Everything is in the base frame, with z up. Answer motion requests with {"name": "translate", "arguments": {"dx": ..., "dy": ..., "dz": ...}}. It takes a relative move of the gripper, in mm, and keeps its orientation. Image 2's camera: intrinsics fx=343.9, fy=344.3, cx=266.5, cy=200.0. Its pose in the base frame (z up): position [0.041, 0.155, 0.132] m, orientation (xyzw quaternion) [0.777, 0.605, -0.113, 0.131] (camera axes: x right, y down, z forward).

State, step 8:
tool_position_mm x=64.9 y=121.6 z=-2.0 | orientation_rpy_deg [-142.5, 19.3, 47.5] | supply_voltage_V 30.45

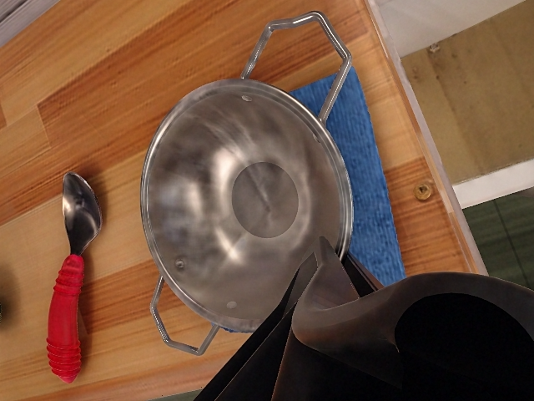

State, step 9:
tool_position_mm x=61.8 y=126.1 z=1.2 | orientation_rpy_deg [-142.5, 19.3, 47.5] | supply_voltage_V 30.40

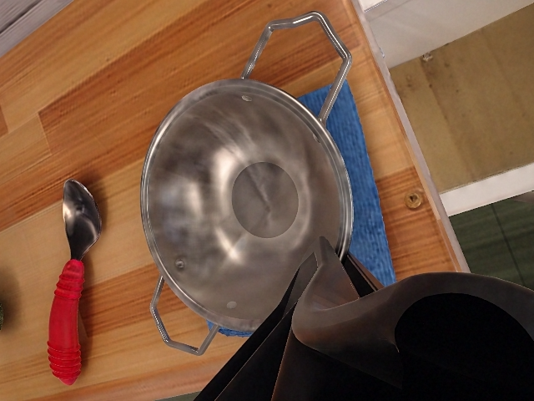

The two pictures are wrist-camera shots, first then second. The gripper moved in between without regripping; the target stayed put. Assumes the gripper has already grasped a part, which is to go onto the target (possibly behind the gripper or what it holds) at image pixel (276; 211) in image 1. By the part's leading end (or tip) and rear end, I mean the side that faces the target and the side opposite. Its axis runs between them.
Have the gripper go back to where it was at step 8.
{"name": "translate", "arguments": {"dx": 3.1, "dy": -4.5, "dz": -3.2}}
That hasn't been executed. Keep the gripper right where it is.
{"name": "translate", "arguments": {"dx": 0.0, "dy": 0.0, "dz": 0.0}}
